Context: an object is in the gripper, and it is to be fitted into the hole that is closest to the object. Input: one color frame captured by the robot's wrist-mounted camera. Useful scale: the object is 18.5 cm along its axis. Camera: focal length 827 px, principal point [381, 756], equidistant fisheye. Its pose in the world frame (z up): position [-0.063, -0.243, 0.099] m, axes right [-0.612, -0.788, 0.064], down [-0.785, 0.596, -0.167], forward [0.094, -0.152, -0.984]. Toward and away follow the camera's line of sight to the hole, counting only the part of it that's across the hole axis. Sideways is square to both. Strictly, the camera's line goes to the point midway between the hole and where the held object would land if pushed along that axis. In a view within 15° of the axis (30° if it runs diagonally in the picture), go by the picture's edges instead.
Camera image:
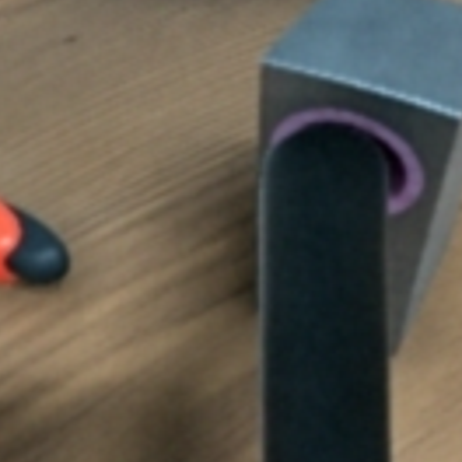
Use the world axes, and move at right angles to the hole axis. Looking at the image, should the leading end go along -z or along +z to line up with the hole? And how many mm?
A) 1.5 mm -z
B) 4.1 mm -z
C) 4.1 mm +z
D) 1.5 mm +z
B

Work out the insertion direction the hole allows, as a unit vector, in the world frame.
[0.53, -0.85, 0.00]

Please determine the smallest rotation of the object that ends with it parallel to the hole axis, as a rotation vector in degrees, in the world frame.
[-1, -1, -22]

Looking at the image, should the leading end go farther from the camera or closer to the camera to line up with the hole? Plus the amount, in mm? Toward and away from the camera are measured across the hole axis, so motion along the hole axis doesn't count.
2.8 mm farther

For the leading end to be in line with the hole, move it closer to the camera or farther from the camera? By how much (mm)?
2.8 mm farther

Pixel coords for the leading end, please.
[324, 154]

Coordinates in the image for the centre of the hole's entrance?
[345, 164]

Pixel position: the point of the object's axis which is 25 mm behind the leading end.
[324, 258]

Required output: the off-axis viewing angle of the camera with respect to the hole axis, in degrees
43

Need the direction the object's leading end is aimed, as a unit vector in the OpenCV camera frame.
[-0.03, -0.98, 0.18]

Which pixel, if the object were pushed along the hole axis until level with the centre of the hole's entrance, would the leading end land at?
[332, 143]
